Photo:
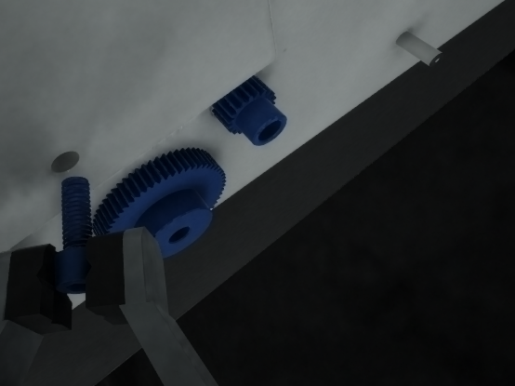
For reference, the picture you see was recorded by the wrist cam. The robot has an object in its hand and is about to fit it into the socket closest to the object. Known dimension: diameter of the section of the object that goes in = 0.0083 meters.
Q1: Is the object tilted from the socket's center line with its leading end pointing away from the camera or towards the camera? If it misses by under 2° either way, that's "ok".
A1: towards
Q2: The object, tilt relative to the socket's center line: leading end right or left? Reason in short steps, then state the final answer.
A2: Leading end at [75, 182]
20 mm back along its center line: [79, 252]
If it were straight, that would be at [106, 240]
The difference has a component of 30.1 px left
At about 3.87 px/mm, that's 30.1 / 3.87 = 7.8 mm
Its back end leans asin(7.8 / 20) = 23° that way, so its leading end points right
Answer: right
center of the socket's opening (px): [65, 162]
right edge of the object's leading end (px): [89, 180]
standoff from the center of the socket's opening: 6.7 mm
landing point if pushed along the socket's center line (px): [66, 165]
